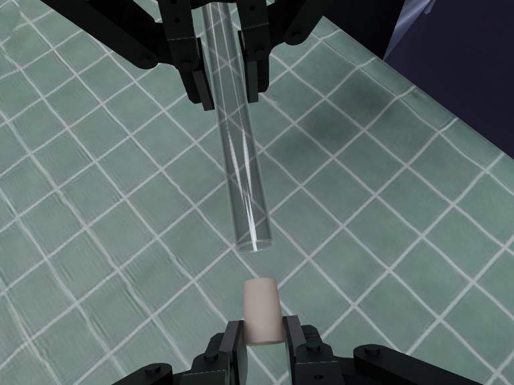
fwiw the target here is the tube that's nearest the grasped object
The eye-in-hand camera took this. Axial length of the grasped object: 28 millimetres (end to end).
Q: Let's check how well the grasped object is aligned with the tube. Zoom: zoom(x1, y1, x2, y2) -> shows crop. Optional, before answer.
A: zoom(170, 180, 350, 360)
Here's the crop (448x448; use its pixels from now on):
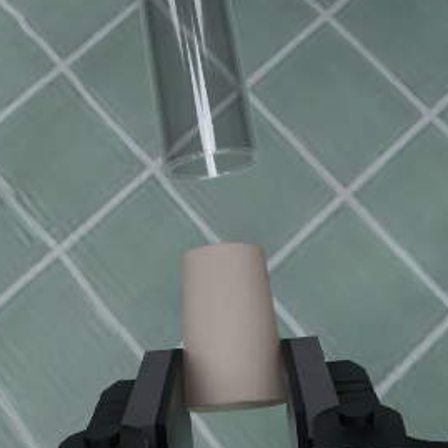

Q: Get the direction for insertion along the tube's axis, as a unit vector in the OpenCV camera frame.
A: [-0.16, -0.91, 0.39]

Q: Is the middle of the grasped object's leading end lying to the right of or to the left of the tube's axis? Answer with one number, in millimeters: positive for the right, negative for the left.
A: -1

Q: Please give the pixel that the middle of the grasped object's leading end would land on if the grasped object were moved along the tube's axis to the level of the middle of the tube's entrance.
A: (209, 168)

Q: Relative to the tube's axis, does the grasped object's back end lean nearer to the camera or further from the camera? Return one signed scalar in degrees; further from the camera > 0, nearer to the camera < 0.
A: -3

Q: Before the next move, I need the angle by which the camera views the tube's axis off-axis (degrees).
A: 76

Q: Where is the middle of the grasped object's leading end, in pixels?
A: (223, 251)

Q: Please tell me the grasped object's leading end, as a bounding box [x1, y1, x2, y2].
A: [182, 240, 264, 260]

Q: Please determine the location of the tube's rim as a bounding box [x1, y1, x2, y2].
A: [169, 154, 255, 181]

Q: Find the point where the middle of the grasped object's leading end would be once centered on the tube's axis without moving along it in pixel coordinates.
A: (226, 250)

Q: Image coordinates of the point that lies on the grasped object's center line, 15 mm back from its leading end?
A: (230, 332)

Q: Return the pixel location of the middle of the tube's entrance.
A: (212, 168)

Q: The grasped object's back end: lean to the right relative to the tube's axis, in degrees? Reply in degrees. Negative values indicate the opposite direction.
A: -5

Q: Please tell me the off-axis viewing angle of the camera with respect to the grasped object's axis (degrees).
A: 77
